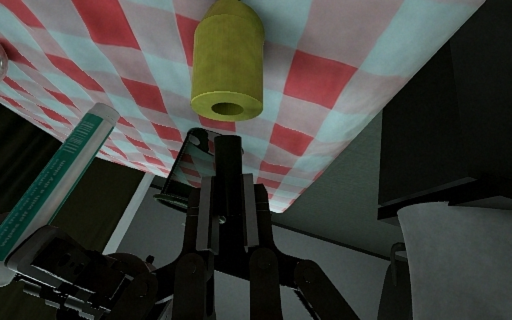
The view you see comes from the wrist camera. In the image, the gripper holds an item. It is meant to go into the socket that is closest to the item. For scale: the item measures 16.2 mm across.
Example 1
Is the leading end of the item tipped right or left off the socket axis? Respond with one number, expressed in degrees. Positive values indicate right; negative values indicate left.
-4.0
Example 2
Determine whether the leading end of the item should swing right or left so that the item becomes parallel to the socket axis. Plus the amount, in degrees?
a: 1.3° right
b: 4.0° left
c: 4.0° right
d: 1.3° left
c
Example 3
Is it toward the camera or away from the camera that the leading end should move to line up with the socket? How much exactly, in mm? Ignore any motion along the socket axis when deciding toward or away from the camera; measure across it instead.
toward, 0.2 mm
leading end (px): (227, 137)
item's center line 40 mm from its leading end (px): (230, 207)
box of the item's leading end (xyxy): [213, 134, 241, 140]
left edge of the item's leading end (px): (213, 138)
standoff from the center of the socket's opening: 17.2 mm
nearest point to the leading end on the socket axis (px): (226, 137)
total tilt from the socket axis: 5.6°
